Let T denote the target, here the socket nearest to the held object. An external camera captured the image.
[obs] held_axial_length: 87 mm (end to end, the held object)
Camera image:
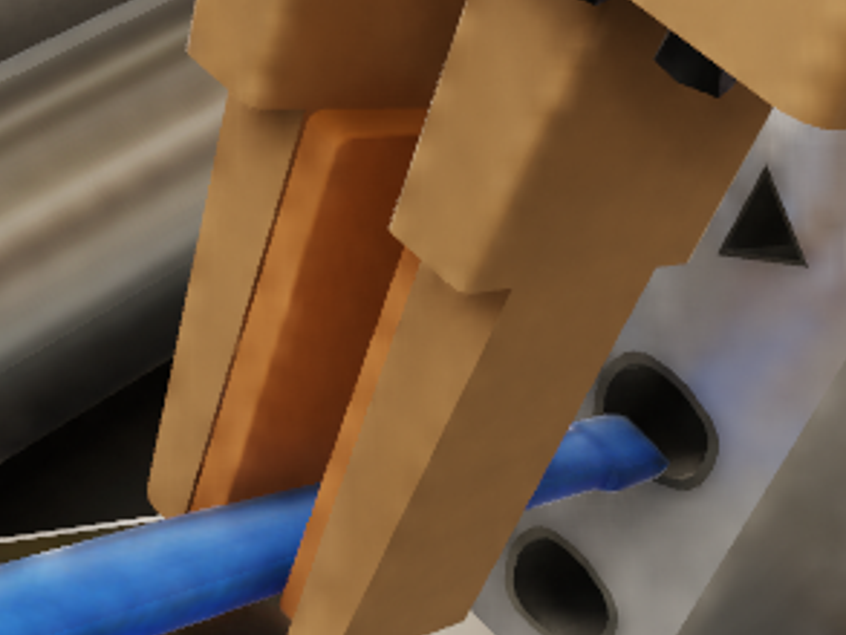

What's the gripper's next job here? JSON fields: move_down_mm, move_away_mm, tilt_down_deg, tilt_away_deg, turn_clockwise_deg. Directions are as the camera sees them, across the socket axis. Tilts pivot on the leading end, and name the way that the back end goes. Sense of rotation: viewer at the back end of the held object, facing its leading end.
{"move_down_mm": -1.4, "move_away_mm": -1.1, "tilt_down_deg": -1, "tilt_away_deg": -2, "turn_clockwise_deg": 0}
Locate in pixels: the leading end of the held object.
(647, 441)
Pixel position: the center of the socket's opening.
(654, 424)
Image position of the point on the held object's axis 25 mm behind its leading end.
(455, 496)
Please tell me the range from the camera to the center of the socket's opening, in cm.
14.9 cm
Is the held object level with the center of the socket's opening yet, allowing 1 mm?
yes
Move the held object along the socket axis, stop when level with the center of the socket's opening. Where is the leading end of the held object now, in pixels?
(649, 440)
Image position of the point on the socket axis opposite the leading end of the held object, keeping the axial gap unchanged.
(651, 425)
